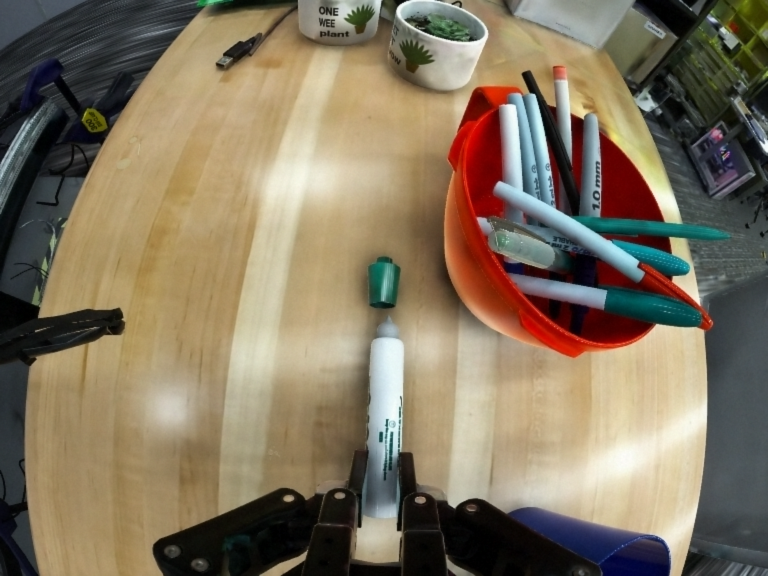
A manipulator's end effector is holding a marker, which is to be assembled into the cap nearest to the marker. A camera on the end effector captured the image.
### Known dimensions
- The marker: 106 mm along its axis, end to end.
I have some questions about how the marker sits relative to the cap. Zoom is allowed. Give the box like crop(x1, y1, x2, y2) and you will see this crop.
crop(330, 270, 450, 390)
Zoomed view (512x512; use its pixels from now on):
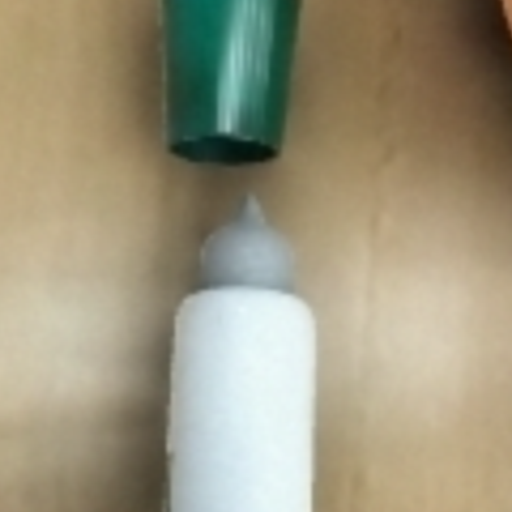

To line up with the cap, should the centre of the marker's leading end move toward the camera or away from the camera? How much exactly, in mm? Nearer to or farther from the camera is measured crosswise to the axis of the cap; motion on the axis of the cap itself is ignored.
Hard to tell from this view: somewhere between 7.0 mm toward and 3.0 mm away. I'd look again from closer, or from another side.

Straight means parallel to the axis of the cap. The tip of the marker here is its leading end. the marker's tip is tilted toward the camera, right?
no

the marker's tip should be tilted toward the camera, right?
yes

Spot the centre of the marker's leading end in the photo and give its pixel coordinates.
(249, 195)

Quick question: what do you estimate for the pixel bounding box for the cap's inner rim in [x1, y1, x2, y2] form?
[170, 137, 277, 164]

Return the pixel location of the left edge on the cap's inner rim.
(170, 149)

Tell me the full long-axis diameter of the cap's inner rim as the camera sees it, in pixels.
107 px

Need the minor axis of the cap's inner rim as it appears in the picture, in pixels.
26 px

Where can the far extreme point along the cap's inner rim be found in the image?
(224, 164)

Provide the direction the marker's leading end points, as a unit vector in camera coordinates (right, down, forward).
[0.04, -0.90, 0.44]

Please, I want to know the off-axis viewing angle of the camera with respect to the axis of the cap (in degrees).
75.8°

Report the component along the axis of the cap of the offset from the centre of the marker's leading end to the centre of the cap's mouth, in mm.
5.7 mm

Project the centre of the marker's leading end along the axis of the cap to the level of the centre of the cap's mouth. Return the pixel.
(251, 152)

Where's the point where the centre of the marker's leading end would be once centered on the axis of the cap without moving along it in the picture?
(222, 194)
